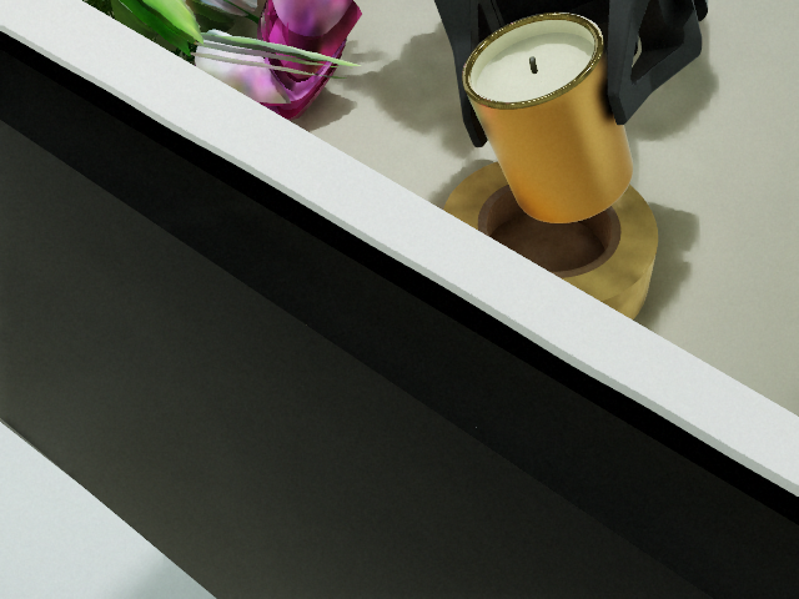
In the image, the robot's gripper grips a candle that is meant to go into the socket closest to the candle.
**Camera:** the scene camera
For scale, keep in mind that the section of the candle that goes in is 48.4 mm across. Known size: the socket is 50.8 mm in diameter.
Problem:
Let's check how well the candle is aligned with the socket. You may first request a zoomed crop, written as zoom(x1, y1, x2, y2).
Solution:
zoom(330, 0, 720, 390)
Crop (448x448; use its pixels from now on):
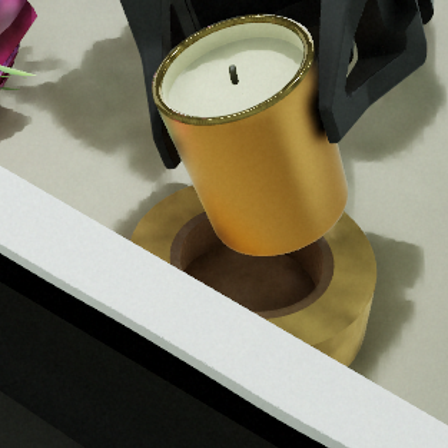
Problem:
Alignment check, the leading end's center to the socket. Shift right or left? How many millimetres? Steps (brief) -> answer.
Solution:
Leading end at (281, 209), socket at (251, 259)
Gap along the axis ≈ 24.5 mm
Pushed straight in, it lands at (274, 260)
Its miss has a component of 22.5 px right
Scale that way ≈ 2.85 px/mm
Offset = 22.5 / 2.85 = 7.9 mm
Answer: 7.9 mm left
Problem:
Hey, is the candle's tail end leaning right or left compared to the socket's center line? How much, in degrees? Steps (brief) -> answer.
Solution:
Leading end at (281, 209)
50 mm back along its center line: (241, 97)
If it were straight, that would be at (297, 92)
The difference has a component of 55.1 px left
At about 3.19 px/mm, that's 55.1 / 3.19 = 17.3 mm
Its tail end leans asin(17.3 / 50) = 20° that way, so its leading end points right
Answer: 20 deg left
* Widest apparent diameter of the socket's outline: 145 px
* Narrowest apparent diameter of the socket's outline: 100 px
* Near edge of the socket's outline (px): (244, 310)
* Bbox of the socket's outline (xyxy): [180, 209, 323, 311]
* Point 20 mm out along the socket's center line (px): (256, 217)
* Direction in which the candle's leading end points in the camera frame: [0.35, 0.65, 0.68]
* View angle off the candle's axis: 49 deg
